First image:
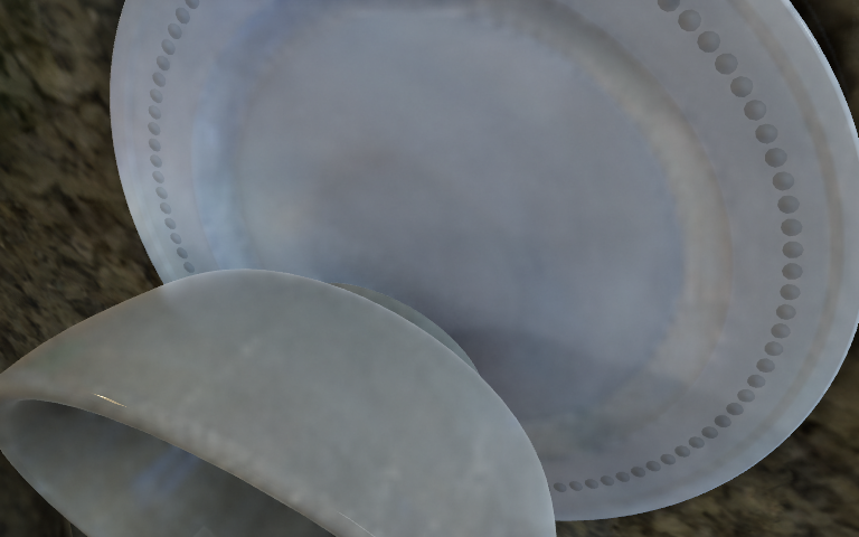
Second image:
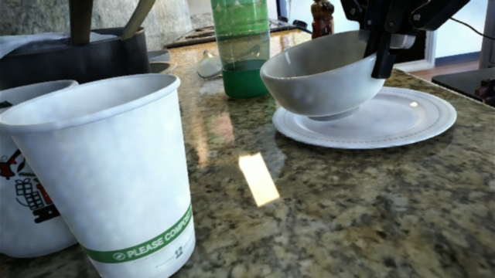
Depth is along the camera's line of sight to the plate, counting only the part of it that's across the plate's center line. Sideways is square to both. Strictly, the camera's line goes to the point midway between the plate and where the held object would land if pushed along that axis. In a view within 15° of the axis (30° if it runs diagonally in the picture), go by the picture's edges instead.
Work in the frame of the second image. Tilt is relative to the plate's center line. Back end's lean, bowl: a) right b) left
b

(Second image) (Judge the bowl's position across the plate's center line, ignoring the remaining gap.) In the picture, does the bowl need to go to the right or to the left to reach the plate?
It needs to go to the right.

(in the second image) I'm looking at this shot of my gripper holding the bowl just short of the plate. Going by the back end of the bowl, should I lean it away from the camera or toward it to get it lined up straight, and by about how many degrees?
Away from the camera, 6.3°

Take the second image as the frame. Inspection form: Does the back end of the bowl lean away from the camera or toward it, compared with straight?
The back end leans 6.3° toward the camera.

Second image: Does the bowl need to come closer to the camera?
No.

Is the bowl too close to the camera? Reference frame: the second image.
Yes.
